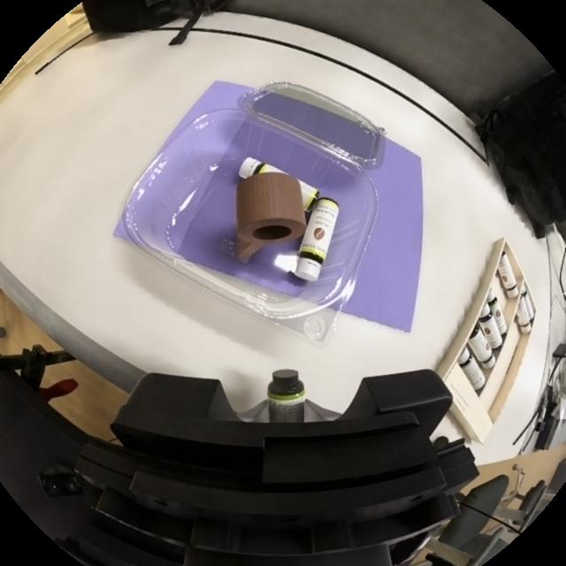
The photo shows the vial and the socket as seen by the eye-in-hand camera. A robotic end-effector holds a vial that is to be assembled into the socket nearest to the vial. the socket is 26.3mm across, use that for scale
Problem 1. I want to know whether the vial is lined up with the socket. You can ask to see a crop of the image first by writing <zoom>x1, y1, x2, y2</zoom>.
<zoom>100, 130, 430, 460</zoom>
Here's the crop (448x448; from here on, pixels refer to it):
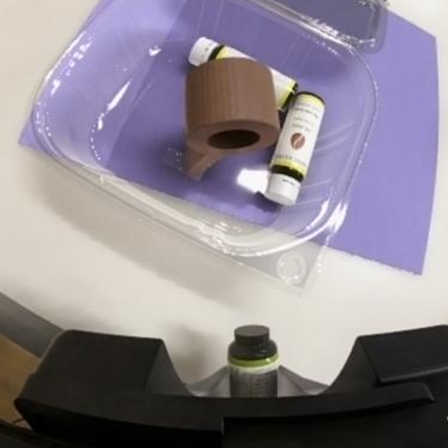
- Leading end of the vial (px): (251, 330)
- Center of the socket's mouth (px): (233, 140)
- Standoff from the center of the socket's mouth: 90 mm
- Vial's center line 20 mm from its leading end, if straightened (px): (255, 370)
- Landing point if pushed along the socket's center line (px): (234, 139)
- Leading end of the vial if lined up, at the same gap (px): (251, 330)

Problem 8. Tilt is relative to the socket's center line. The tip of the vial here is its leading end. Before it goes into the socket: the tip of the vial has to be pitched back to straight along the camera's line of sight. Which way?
Away from the lens

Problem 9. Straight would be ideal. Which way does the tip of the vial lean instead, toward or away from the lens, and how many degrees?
Toward the lens, 6°

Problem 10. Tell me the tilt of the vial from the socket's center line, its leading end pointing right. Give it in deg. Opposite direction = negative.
3

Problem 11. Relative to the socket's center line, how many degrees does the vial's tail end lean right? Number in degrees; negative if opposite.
-3
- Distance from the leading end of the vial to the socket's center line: 0 mm
